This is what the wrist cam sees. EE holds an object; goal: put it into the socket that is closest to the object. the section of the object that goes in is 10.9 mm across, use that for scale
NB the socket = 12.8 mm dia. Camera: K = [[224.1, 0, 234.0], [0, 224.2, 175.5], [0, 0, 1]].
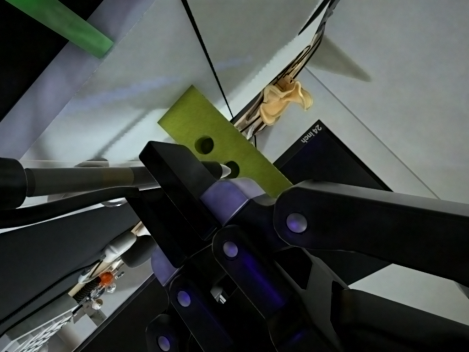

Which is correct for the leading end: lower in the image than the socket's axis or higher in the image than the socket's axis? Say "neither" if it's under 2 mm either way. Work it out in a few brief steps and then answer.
Leading end at (228, 170), socket at (229, 170)
Gap along the axis ≈ 7.2 mm
Pushed straight in, it lands at (229, 170)
Its miss has a component of 0.2 px toward the bottom of the picture
Scale that way ≈ 1.56 px/mm
Offset = 0.2 / 1.56 = 0.1 mm
So: neither
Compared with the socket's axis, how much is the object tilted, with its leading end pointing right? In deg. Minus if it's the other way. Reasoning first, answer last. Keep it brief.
Leading end at (228, 170)
50 mm back along its center line: (173, 173)
If it were straight, that would be at (213, 173)
The difference has a component of 41.1 px left
At about 2.46 px/mm, that's 41.1 / 2.46 = 16.7 mm
Its back end leans asin(16.7 / 50) = 20° that way, so its leading end points right
So: 20
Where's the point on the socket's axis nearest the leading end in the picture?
(228, 170)
